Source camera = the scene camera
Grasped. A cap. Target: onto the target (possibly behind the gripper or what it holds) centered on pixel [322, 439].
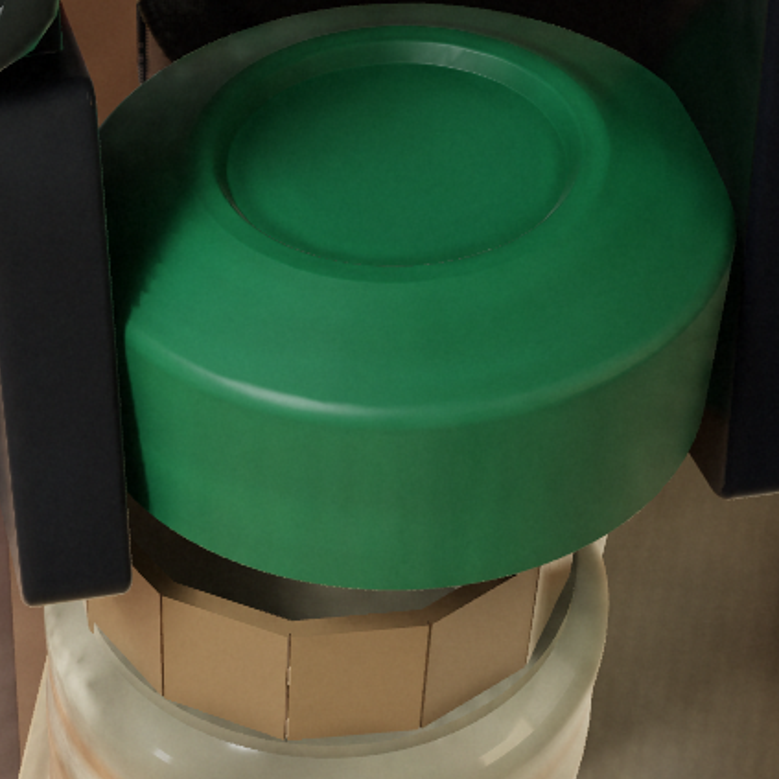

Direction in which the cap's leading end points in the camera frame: [0.13, 0.67, 0.73]
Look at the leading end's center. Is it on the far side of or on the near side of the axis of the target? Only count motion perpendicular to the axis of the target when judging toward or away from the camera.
Near side
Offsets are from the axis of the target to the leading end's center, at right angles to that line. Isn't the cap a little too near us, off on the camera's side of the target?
Yes
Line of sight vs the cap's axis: 48 deg
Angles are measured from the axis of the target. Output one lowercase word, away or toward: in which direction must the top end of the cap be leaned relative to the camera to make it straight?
toward
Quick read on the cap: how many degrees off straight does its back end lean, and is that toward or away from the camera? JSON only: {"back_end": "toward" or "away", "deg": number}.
{"back_end": "away", "deg": 4}
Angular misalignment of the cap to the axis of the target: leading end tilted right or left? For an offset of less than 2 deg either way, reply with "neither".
neither
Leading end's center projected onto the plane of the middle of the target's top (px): (380, 452)
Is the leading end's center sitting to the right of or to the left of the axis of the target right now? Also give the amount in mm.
Right, 4 mm
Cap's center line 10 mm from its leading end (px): (390, 255)
